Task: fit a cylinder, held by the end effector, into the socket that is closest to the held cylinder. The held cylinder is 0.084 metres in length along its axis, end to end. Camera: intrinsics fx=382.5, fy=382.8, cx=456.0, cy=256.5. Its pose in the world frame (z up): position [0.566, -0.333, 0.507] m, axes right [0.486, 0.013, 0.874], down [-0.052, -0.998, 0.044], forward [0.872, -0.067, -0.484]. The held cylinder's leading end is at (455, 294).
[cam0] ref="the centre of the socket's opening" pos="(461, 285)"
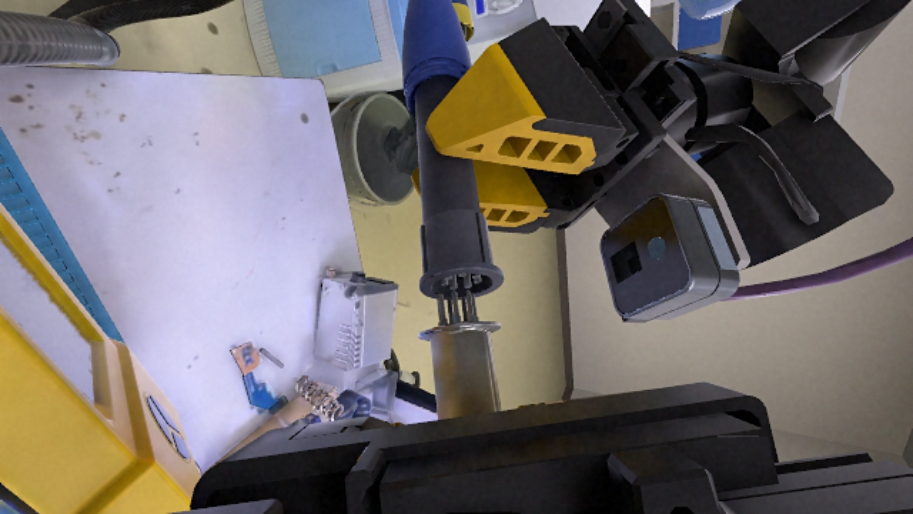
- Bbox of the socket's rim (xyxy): [432, 274, 491, 296]
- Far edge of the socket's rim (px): (462, 296)
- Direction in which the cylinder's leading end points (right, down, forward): [-0.12, -0.94, 0.33]
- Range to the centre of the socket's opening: 13.5 cm
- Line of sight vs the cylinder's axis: 76.4°
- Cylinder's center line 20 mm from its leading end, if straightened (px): (460, 350)
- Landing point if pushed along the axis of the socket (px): (454, 290)
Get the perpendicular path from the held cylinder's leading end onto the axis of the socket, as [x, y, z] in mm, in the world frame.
[-1.5, 2.1, 3.8]
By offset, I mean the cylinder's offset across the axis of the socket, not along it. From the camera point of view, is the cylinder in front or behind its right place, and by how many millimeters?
Behind, 4 mm
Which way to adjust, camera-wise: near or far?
Near.
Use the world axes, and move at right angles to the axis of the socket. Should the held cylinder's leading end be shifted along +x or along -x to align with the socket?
-x
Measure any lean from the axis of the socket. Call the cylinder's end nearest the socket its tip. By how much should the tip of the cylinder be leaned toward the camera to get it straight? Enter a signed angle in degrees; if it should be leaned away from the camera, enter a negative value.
-6.1°
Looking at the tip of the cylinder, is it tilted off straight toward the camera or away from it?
Toward
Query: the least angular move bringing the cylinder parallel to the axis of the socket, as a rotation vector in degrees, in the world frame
[-2, -1, -6]
